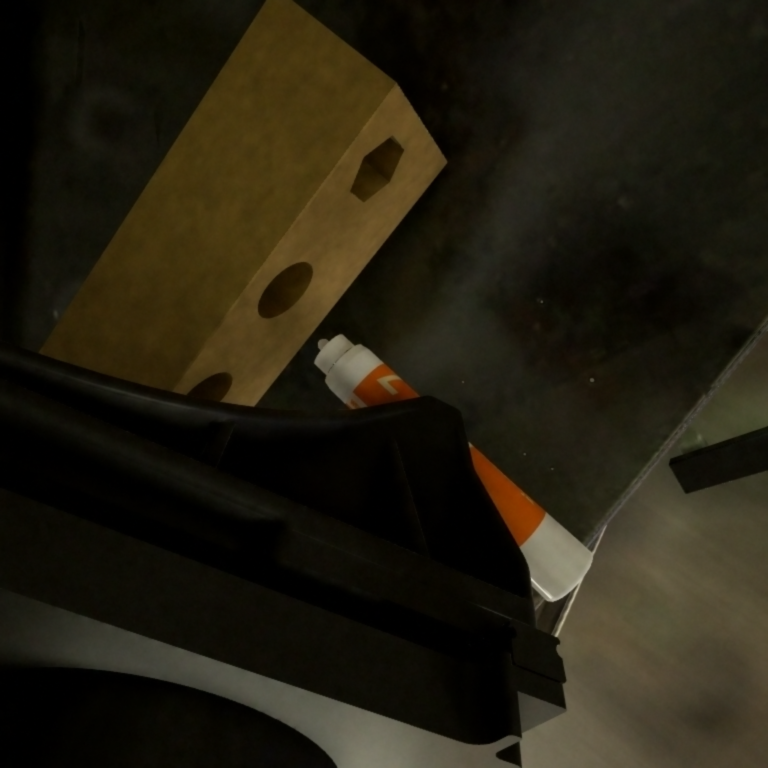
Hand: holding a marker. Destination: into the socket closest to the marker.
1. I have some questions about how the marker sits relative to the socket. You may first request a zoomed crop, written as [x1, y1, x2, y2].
[220, 230, 410, 420]
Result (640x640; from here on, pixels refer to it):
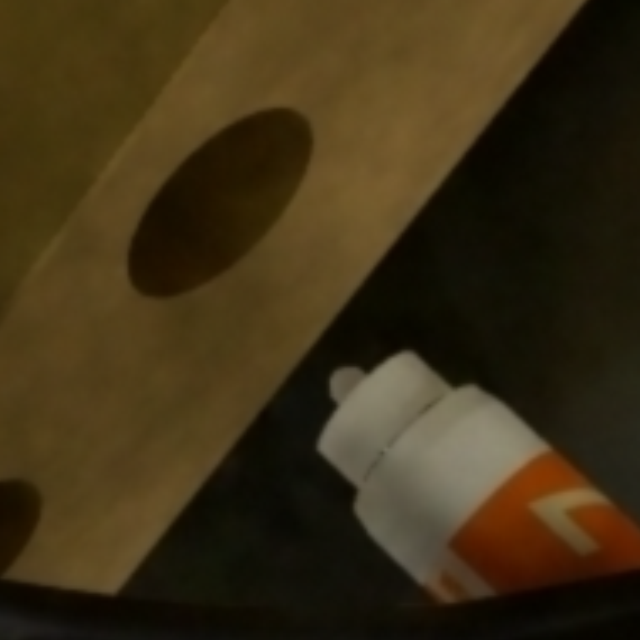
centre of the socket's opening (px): (222, 205)
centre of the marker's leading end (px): (335, 373)
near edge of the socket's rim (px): (181, 163)
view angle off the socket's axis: 64°
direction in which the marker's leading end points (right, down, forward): [-0.72, -0.68, 0.15]
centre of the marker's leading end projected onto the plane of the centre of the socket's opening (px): (193, 235)
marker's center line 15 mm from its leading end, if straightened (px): (448, 482)
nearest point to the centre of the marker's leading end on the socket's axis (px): (365, 342)

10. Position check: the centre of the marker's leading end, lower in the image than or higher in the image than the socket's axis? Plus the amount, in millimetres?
3.9 mm lower

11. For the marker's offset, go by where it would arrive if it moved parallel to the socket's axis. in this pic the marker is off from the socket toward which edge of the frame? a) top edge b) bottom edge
b

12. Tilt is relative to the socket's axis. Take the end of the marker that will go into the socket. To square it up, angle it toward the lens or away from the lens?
Away from the lens
